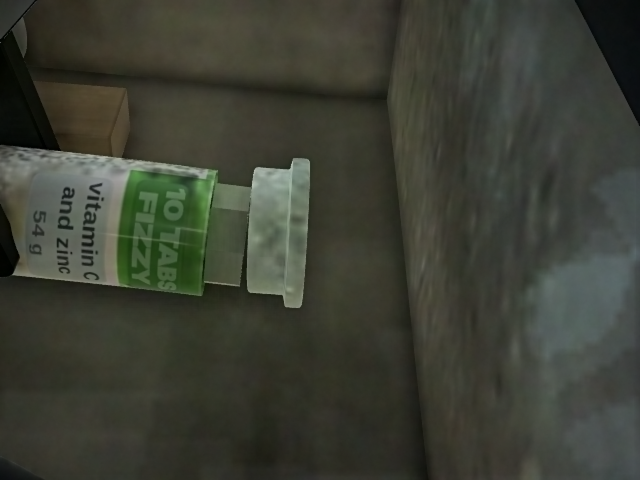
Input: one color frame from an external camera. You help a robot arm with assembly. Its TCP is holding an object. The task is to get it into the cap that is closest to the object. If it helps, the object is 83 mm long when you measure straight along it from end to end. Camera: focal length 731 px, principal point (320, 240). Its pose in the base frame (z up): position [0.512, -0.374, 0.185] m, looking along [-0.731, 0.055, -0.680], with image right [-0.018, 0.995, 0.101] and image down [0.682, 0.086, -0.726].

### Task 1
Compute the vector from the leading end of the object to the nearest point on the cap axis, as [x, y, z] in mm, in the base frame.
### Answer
[-0.3, -0.1, 2.3]
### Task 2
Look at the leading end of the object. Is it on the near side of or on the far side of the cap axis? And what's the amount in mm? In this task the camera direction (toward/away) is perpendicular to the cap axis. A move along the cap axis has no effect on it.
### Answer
Can't tell exactly from this view: probably between 14 mm to the near side and 4 mm to the far side. I'd look again from closer, or from another side.
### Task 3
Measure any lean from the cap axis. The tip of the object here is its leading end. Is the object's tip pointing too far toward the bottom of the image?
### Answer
Yes
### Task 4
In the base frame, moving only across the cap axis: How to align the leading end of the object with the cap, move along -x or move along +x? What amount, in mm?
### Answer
0 mm
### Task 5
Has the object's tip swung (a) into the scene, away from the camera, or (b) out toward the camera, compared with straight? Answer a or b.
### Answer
a
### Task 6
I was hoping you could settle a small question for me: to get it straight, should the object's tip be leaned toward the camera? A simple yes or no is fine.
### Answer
Yes
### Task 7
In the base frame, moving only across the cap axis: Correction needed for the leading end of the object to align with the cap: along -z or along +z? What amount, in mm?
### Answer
2 mm +z
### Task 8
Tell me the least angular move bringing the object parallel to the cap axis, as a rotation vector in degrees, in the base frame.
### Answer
[5, 0, 0]
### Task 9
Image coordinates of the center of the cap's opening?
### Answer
(252, 230)
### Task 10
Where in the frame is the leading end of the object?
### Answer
(245, 238)
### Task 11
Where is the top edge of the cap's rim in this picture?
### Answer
(255, 170)
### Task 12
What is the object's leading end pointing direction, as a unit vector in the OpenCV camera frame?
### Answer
[0.99, 0.12, 0.10]
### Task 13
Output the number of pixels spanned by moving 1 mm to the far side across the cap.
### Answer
0.2
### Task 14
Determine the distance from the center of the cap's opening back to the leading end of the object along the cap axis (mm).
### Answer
2
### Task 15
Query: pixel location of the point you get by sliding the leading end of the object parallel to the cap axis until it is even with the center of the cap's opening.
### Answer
(252, 238)
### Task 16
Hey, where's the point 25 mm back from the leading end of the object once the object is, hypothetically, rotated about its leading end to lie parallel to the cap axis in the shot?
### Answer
(136, 232)
